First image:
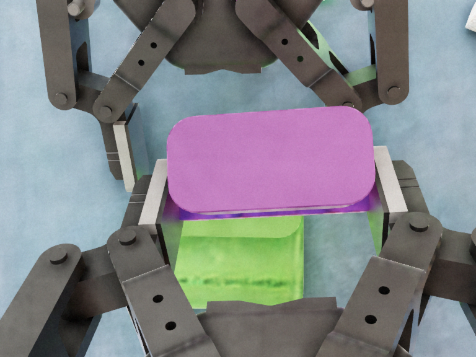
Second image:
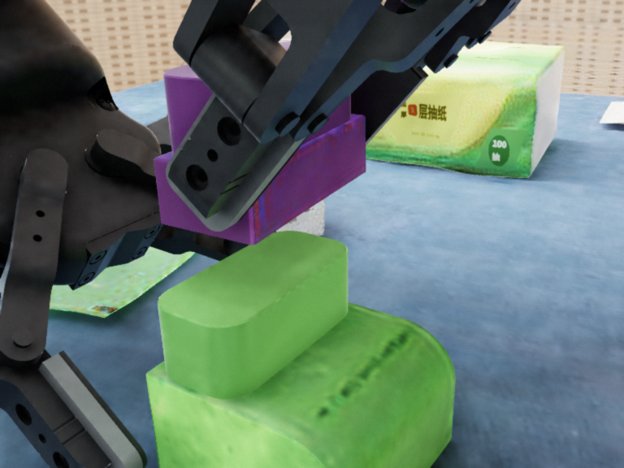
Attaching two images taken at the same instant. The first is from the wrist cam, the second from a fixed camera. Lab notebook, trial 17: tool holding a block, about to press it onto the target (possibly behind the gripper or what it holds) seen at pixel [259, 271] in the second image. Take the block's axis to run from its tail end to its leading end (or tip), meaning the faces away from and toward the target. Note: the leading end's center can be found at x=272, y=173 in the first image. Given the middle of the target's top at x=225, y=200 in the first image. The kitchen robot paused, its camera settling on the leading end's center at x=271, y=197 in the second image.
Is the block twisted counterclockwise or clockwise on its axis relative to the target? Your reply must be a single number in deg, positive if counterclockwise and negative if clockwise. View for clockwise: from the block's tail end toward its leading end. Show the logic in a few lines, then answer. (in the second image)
Across its leading end, its midline runs from x=229, y=189 to x=317, y=206
Matched to the target, that would run from x=231, y=188 to x=315, y=207
So it's rolled about 4° counterclockwise
So: 4

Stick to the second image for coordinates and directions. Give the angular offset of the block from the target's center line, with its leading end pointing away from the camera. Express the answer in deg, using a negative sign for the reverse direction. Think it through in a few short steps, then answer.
If it were straight, the block would be seen about 70° from end-on
It's seen about 70° from end-on
Its tail end leans 70 - 70 = 0°
So: 0

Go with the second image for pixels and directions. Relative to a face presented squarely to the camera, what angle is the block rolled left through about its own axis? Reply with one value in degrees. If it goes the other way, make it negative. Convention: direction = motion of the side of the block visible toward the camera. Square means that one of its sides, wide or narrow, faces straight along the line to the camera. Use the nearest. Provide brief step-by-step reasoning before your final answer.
Across its leading end, its midline runs from x=229, y=189 to x=317, y=206
Square to the camera, that would run from x=218, y=200 to x=324, y=194
So it's rolled about 35° left
So: 35

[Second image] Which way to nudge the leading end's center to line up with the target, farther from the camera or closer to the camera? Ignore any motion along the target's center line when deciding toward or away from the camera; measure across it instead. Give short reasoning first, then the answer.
Leading end at x=271, y=197, target at x=259, y=271
Gap along the axis ≈ 14.4 mm
Pushed straight on, it lands at x=273, y=241
Its miss has a component of 28.9 px farther from the camera
Scale that way ≈ 1.41 px/mm
Offset = 28.9 / 1.41 = 20.5 mm
So: closer

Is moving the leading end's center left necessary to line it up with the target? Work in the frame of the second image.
yes

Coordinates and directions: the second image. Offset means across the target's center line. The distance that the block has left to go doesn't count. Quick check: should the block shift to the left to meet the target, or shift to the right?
It should shift to the left.

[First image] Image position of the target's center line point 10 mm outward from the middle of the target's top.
x=222, y=198

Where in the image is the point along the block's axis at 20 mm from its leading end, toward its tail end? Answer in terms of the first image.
x=270, y=167

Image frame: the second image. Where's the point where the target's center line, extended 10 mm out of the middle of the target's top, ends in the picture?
x=258, y=238

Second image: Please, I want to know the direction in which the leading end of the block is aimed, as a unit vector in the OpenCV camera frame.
[0.03, 0.92, 0.40]

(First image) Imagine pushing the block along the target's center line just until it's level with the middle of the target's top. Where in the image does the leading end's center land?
x=273, y=177

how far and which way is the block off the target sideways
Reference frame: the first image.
18.9 mm right

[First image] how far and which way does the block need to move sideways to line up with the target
18.9 mm left
